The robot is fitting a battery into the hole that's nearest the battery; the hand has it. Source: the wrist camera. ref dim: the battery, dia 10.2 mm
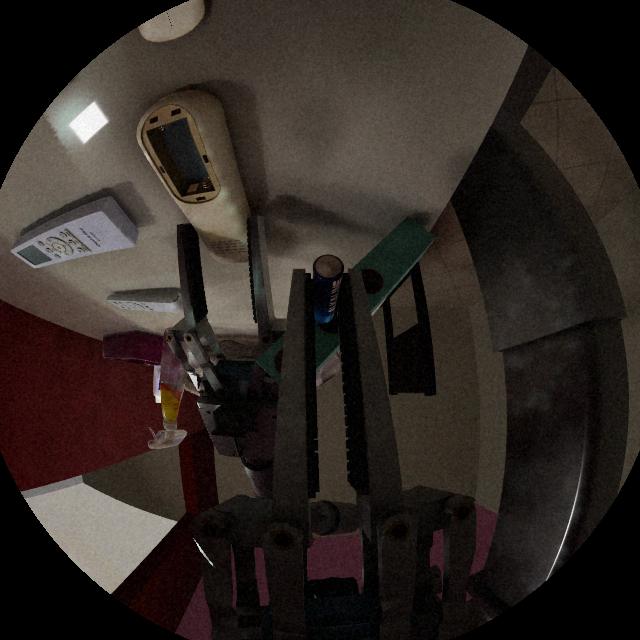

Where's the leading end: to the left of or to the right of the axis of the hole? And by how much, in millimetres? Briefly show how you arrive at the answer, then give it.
Leading end at [323, 313], hole at [332, 318]
Gap along the axis ≈ 15.8 mm
Pushed straight in, it lands at [322, 322]
Its miss has a component of 9.5 px to the left
Scale that way ≈ 1.8 px/mm
Offset = 9.5 / 1.8 = 5.3 mm
So: left, 5.3 mm
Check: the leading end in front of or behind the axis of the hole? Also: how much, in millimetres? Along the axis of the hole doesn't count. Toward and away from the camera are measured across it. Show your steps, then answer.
Leading end at [323, 313], hole at [332, 318]
Gap along the axis ≈ 15.8 mm
Pushed straight in, it lands at [322, 322]
Its miss has a component of 5.6 px toward the viewer
Scale that way ≈ 1.73 px/mm
Offset = 5.6 / 1.73 = 3.2 mm
So: in front, 3.2 mm
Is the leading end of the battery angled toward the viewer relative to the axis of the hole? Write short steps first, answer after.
Leading end at [323, 313]
30 mm back along its center line: [326, 285]
If it were straight, that would be at [326, 288]
The difference has a component of 3.4 px away from the viewer
At about 2.44 px/mm, that's 3.4 / 2.44 = 1.4 mm
Its rear end leans asin(1.4 / 30) = 3° that way, so its leading end points toward the viewer
So: yes
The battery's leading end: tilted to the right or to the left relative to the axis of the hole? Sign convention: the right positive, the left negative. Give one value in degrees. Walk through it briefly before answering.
Leading end at [323, 313]
30 mm back along its center line: [326, 285]
If it were straight, that would be at [326, 288]
The difference has a component of 0.9 px to the left
At about 2.69 px/mm, that's 0.9 / 2.69 = 0.3 mm
Its rear end leans asin(0.3 / 30) = 1° that way, so its leading end points to the right
So: +1
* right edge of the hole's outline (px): [346, 321]
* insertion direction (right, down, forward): [-0.03, 0.28, 0.96]
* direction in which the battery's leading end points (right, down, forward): [-0.03, 0.33, 0.94]
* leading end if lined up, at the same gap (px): [335, 309]
